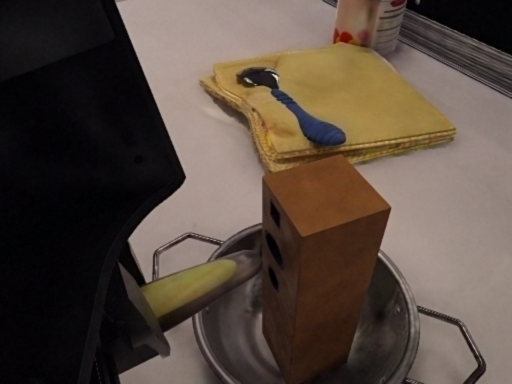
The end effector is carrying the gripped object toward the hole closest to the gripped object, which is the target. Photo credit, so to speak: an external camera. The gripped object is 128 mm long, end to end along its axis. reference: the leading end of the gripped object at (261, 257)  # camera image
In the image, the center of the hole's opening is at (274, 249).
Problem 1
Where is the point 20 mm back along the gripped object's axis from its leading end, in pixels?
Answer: (208, 280)
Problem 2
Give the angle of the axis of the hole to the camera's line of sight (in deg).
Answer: 73.9
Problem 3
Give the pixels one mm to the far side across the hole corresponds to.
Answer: 0.8
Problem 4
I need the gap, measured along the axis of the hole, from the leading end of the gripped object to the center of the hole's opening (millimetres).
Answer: 4.9
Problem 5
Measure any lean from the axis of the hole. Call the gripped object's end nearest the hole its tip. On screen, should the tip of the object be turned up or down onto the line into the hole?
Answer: down
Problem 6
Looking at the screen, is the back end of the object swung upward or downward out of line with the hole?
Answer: downward
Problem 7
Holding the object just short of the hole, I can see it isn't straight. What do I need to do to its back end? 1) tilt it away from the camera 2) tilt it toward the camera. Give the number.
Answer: 2
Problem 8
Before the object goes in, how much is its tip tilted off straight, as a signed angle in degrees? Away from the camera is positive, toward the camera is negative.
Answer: -4.0°
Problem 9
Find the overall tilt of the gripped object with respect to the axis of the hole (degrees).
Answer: 6.6
